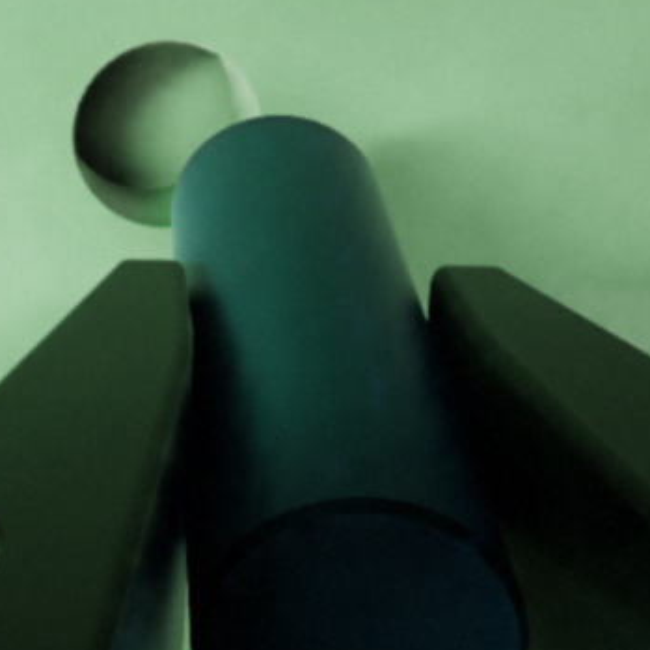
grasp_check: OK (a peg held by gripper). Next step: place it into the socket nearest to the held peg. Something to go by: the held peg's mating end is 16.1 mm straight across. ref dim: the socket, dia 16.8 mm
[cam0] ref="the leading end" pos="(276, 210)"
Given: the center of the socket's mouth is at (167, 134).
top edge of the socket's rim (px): (168, 41)
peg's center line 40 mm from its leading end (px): (338, 534)
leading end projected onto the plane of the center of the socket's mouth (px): (223, 146)
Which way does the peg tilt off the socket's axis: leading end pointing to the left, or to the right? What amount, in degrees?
right, 7°
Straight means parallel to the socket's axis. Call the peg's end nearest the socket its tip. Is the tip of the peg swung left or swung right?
It's swung right.
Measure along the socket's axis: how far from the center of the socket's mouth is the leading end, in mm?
Hard to tell from nearly end-on: probably 9 to 25 mm. A look from the side would help.
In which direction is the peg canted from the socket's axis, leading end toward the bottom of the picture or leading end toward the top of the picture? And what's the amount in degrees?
up, 10°
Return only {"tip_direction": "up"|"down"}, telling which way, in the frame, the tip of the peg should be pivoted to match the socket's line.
{"tip_direction": "down"}
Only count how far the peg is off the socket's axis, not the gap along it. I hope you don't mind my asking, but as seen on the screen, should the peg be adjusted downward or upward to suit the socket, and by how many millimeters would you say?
Upward, 1.2 mm
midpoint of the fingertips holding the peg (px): (279, 340)
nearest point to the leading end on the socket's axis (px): (210, 197)
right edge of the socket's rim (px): (261, 133)
